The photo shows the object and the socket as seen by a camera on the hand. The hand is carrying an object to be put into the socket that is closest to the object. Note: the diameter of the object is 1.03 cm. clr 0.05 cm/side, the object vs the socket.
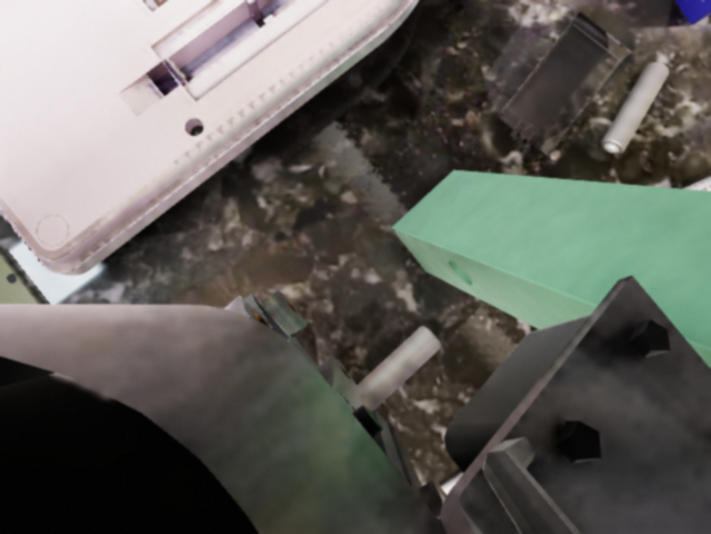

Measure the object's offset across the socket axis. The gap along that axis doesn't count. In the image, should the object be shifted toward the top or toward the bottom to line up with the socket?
Toward the top

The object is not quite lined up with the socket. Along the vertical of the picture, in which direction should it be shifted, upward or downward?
Upward

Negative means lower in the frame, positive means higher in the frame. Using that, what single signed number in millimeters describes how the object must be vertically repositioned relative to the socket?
+9.1 mm

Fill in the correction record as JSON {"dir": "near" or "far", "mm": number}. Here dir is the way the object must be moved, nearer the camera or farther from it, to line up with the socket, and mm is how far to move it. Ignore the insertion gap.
{"dir": "near", "mm": 9.5}

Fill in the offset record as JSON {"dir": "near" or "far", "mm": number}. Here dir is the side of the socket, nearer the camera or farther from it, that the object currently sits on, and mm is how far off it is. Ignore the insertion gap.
{"dir": "far", "mm": 9.5}

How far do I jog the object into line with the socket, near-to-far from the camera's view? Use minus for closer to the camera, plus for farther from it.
-9.5 mm
